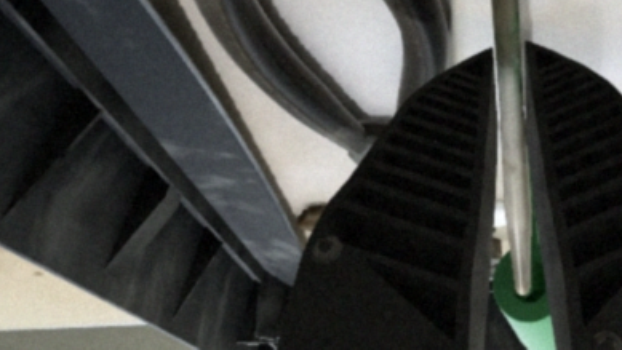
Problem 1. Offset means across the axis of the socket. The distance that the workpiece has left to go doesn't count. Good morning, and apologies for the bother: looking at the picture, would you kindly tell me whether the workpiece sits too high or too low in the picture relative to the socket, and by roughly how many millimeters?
Too low, by 4 mm
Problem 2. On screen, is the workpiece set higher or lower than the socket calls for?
lower
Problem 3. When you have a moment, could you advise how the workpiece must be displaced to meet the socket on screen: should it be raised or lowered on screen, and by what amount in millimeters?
Raised, 4 mm
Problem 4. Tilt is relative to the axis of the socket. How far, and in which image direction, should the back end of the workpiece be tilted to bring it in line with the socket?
4° to the left
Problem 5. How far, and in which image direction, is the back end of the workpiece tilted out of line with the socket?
4° to the right
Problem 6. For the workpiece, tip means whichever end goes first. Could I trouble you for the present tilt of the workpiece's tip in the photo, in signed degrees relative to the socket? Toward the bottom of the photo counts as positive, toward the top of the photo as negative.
+15°
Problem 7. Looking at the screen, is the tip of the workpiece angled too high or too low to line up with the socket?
Too low
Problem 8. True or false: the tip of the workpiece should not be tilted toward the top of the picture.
False
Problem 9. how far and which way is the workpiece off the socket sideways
1 mm left
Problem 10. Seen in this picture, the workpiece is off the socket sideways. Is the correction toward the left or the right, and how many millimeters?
Toward the right, 1 mm
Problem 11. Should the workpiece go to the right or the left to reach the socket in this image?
The right
